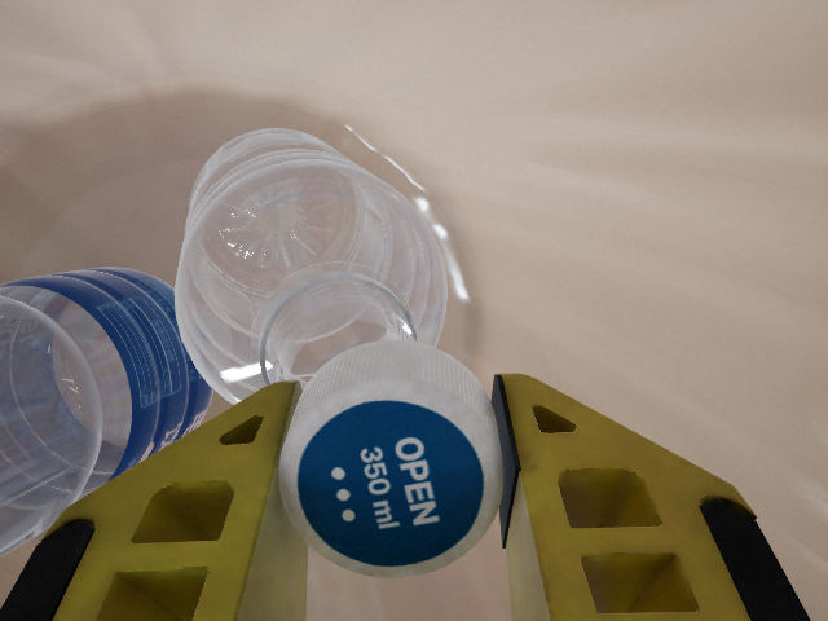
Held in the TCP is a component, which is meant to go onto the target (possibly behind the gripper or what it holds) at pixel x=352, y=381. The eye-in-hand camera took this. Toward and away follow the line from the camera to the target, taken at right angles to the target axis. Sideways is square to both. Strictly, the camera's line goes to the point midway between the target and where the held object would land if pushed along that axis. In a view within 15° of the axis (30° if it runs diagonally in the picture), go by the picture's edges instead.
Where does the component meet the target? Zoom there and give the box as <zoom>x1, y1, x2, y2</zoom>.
<zoom>210, 231, 600, 621</zoom>
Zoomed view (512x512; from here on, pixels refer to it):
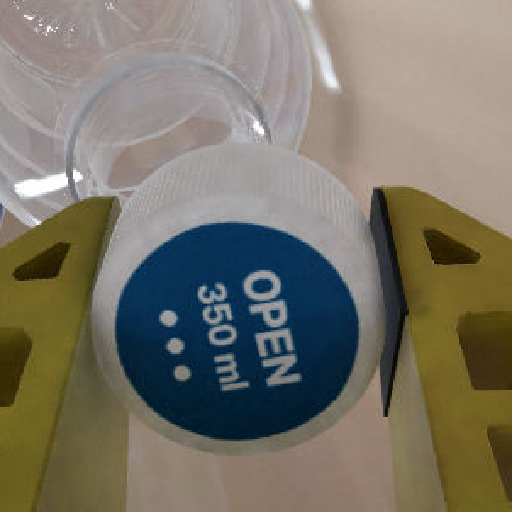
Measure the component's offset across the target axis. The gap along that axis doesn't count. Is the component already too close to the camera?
No
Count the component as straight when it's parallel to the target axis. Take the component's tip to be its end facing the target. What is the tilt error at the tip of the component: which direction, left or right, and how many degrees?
Right, 14°
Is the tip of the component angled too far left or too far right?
Too far right
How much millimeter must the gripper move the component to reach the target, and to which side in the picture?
2 mm to the left
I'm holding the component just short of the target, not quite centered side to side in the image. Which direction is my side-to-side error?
Rightward.
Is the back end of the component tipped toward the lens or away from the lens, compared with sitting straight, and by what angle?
Toward the lens, 7°
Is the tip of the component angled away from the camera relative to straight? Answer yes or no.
yes
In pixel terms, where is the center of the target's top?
[187, 197]
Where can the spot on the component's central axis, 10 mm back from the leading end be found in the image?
[239, 311]
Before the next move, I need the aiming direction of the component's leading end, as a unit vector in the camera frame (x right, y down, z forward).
[0.01, -0.29, 0.96]
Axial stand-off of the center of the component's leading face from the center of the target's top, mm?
20 mm
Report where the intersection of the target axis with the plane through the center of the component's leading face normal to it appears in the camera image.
[219, 268]
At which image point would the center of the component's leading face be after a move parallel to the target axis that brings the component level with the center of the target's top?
[208, 197]
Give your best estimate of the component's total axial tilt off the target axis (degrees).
15
